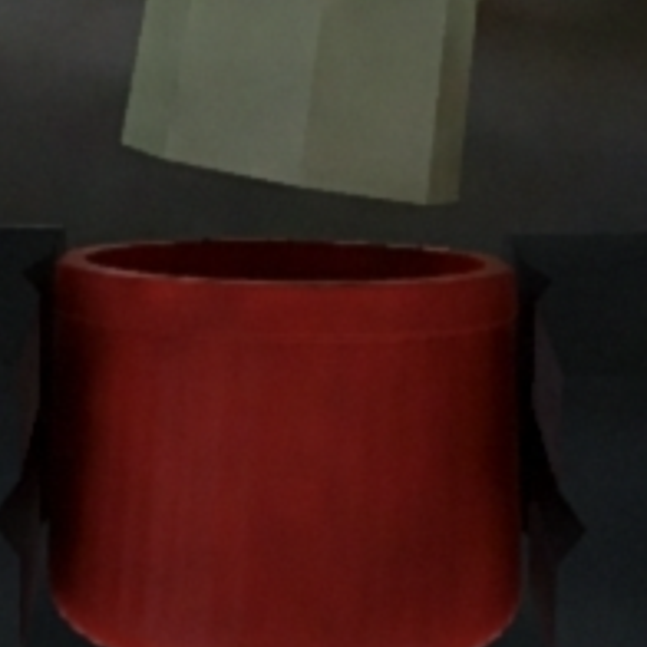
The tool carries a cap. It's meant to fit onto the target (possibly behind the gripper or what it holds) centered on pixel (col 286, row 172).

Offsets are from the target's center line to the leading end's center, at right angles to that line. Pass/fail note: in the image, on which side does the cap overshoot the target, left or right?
Right
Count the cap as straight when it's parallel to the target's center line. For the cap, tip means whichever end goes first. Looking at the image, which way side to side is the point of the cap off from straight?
Left
